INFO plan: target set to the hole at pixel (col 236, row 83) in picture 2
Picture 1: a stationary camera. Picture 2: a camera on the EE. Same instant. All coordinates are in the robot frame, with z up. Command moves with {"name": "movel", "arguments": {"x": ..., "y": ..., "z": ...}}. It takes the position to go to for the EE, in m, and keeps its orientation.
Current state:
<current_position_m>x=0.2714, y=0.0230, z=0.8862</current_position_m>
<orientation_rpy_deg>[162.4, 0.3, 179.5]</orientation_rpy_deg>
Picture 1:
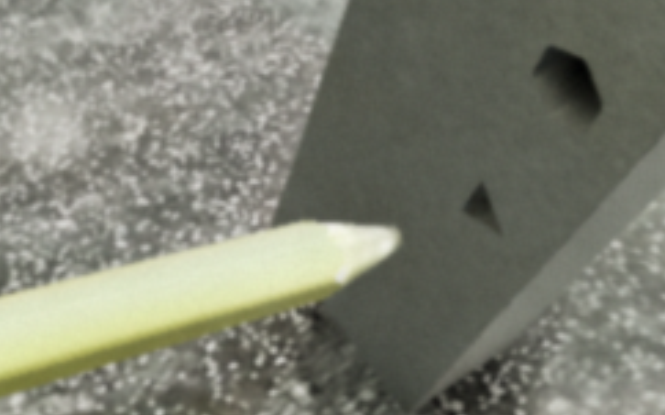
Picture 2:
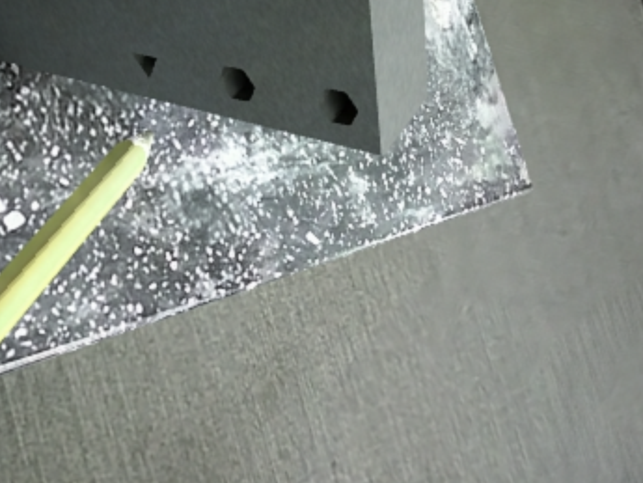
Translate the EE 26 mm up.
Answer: {"name": "movel", "arguments": {"x": 0.2714, "y": 0.0230, "z": 0.9122}}
